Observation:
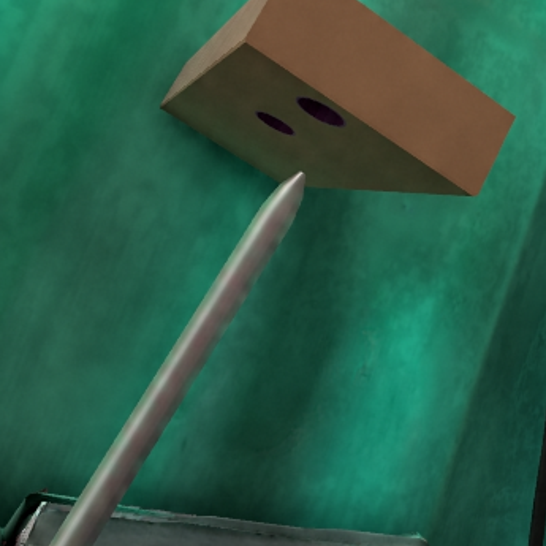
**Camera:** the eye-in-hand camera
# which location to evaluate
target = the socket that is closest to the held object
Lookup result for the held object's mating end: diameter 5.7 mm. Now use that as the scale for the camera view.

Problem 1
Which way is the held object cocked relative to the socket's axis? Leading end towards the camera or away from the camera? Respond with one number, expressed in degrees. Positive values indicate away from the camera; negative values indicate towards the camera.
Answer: -5
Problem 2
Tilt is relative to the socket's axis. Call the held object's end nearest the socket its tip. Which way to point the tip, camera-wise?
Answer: Away from the camera.
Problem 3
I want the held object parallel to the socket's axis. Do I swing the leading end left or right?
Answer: Left
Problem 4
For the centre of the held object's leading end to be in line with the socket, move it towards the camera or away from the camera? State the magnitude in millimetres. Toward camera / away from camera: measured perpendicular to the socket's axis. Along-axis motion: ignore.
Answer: Towards, 0.6 mm
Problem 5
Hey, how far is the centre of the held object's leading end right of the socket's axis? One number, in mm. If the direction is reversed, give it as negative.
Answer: +2.3
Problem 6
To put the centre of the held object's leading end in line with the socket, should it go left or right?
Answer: Left
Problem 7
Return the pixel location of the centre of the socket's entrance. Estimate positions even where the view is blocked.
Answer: [320, 112]
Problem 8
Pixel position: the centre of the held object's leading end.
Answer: [302, 173]
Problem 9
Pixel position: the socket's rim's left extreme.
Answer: [297, 99]
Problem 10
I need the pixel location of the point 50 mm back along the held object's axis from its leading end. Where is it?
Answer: [135, 441]
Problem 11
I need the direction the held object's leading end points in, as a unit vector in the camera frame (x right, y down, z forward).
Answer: [0.54, -0.84, 0.08]
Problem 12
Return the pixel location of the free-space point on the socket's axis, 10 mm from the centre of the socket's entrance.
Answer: [292, 163]
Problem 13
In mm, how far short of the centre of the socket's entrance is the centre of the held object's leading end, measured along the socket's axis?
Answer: 10.4 mm
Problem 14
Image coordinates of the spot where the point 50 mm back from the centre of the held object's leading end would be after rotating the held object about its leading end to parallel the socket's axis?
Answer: [144, 461]
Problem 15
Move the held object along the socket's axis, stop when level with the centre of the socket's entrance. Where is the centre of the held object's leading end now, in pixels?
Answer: [332, 119]
